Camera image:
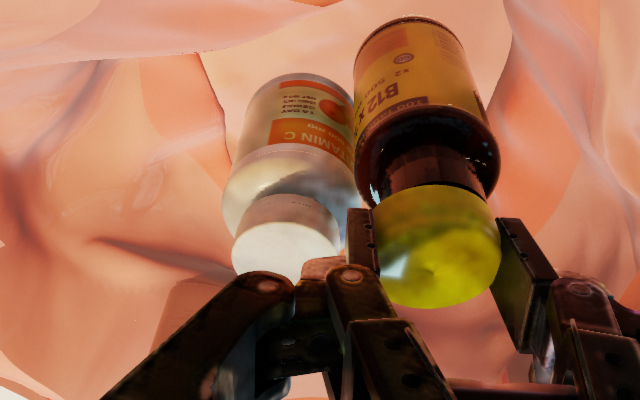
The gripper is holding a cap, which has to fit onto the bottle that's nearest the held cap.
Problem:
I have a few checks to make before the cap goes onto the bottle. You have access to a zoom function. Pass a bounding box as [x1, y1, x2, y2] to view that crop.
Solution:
[310, 120, 510, 320]
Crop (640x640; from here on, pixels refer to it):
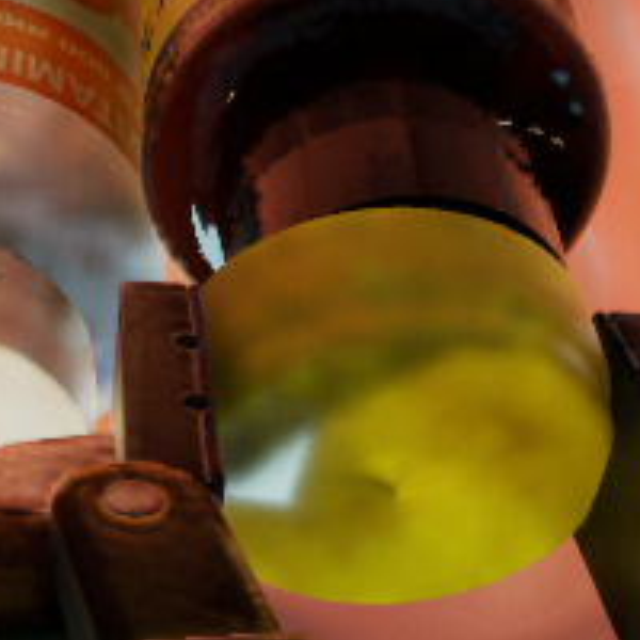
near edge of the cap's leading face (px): (350, 211)
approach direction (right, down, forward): [0.04, -0.64, 0.77]
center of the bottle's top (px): (401, 330)
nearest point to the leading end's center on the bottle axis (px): (405, 353)
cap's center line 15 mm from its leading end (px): (395, 486)
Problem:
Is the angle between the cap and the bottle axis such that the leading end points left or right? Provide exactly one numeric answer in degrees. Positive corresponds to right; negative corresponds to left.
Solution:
0
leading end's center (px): (376, 363)
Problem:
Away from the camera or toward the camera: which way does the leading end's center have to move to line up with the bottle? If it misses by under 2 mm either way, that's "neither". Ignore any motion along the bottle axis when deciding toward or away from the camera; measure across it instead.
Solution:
neither
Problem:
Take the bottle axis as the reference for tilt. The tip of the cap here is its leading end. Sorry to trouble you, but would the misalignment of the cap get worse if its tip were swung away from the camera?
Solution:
No
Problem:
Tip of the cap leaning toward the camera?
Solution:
Yes
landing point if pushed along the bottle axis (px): (373, 340)
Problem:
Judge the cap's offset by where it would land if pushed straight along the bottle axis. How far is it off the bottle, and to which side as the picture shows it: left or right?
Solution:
3 mm to the left
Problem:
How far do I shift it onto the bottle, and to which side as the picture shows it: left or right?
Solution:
3 mm to the right
